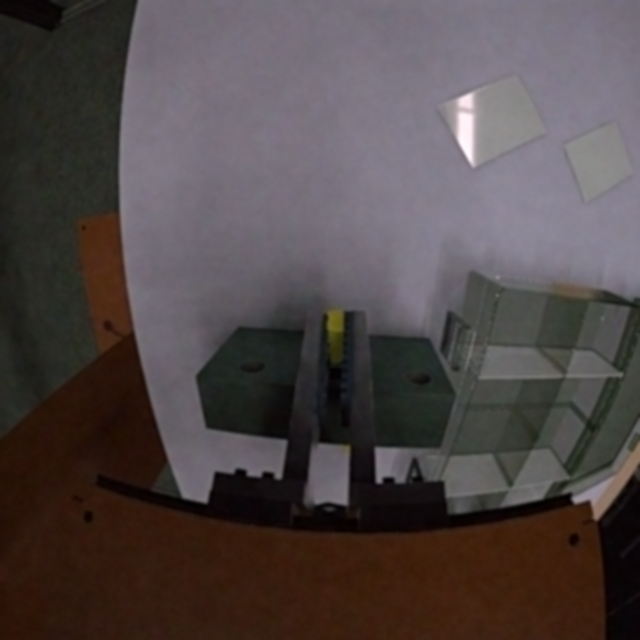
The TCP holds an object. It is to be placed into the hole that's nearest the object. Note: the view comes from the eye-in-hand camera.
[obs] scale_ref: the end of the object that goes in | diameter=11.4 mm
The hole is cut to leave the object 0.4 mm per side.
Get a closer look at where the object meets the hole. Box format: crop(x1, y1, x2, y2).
crop(280, 270, 400, 390)
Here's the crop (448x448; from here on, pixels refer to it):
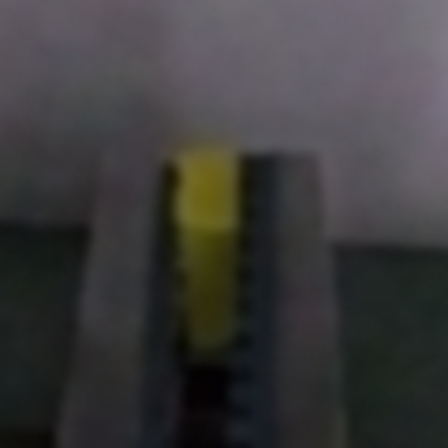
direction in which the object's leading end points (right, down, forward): [0.00, 0.71, 0.70]
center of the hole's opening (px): [204, 385]
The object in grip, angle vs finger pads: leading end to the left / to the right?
left
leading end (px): [206, 326]
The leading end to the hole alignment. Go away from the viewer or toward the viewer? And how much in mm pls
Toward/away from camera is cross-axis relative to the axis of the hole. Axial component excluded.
3.9 mm toward
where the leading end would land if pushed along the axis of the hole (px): [204, 370]
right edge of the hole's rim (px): [254, 387]
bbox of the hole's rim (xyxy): [154, 361, 253, 411]
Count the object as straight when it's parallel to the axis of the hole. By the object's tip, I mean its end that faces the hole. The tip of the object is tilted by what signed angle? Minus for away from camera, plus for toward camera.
-24°
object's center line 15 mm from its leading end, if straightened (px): [211, 213]
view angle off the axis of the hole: 60°
